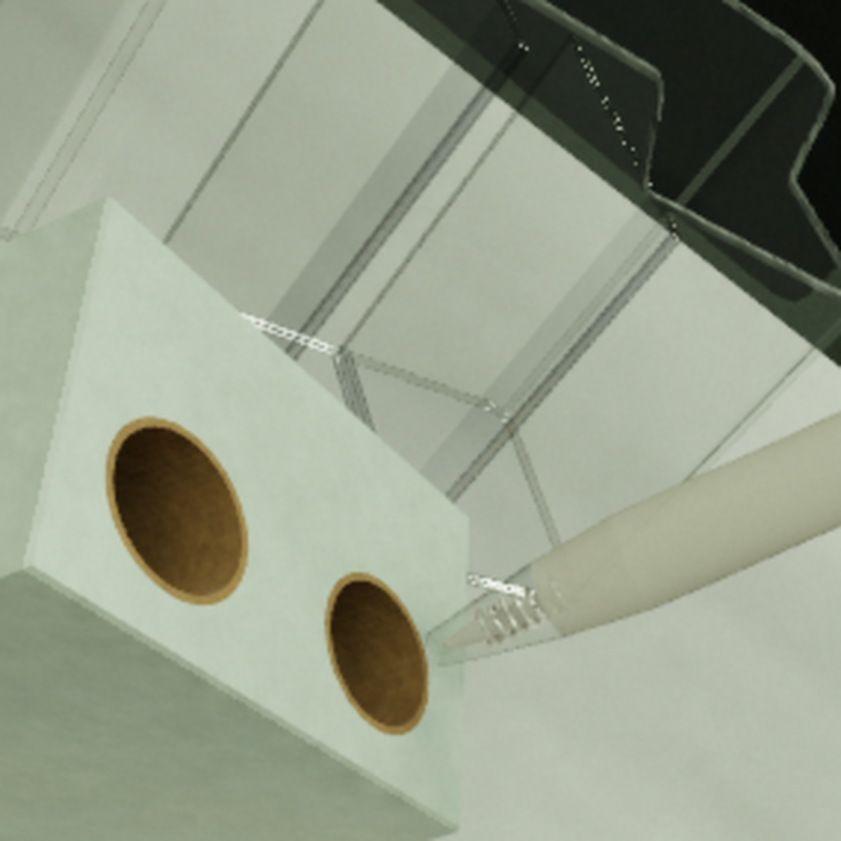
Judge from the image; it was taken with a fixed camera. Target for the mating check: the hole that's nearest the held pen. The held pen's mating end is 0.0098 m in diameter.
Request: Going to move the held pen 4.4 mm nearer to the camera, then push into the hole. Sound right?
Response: Not yet. Tilt the held pen's tail end 5° toward the bottom of the picture and 14° nearer to the camera, pivoting on its leading end. Then make that move, and push it straight in.

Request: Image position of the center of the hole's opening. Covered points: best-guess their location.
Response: [379, 653]

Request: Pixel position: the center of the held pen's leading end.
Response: [432, 651]

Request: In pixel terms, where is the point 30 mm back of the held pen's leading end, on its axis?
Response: [720, 522]

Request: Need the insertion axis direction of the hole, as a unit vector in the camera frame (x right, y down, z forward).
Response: [-0.91, 0.30, 0.29]

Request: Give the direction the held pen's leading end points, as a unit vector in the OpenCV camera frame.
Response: [-0.91, 0.40, 0.06]

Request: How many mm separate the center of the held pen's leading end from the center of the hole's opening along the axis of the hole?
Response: 2.8 mm

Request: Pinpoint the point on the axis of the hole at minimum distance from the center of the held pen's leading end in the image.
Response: [404, 644]

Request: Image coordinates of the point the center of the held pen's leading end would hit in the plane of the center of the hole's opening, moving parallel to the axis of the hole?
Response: [408, 659]

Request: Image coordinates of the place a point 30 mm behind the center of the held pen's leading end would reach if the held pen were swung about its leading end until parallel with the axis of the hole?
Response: [716, 556]

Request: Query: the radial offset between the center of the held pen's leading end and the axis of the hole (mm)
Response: 4.6 mm
